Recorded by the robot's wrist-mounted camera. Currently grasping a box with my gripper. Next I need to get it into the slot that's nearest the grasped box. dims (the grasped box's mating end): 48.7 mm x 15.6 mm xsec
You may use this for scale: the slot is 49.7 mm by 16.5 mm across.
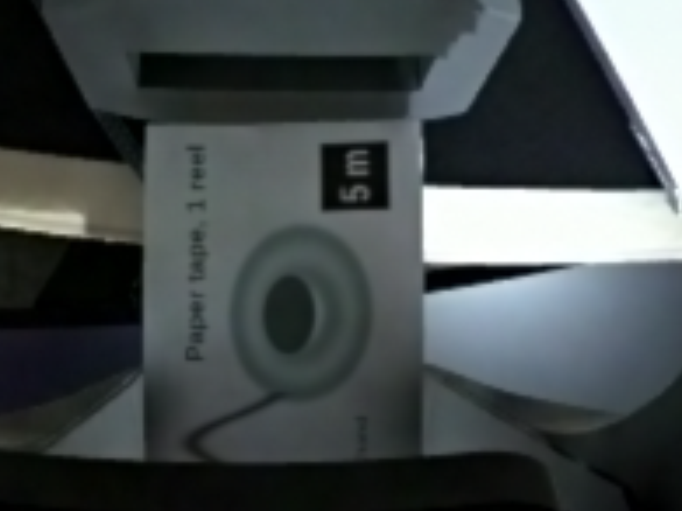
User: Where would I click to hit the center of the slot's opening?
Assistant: (280, 73)
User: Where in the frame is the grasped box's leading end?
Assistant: (282, 125)
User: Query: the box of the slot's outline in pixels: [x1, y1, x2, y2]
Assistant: [123, 50, 437, 91]
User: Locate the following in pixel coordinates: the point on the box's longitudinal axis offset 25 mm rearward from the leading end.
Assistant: (283, 261)
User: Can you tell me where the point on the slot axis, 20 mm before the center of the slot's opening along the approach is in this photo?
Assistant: (279, 191)
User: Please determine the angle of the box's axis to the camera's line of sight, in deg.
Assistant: 84
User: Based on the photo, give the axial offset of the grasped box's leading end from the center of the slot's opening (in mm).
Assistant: 3
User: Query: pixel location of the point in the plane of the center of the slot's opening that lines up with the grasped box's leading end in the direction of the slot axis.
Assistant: (282, 111)
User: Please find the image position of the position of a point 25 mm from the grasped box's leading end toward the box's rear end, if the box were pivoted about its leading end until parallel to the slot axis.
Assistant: (281, 259)
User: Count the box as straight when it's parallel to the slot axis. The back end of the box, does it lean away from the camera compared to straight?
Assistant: Yes
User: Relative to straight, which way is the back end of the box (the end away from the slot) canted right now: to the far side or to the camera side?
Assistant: Far side
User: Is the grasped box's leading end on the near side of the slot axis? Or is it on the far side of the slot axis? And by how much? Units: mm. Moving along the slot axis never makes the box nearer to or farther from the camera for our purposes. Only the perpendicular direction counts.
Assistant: 19 mm to the far side
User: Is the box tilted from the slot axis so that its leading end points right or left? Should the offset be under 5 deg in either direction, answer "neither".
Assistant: neither
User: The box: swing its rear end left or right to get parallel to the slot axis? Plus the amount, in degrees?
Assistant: 1 deg left
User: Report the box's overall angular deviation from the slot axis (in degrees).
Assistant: 13
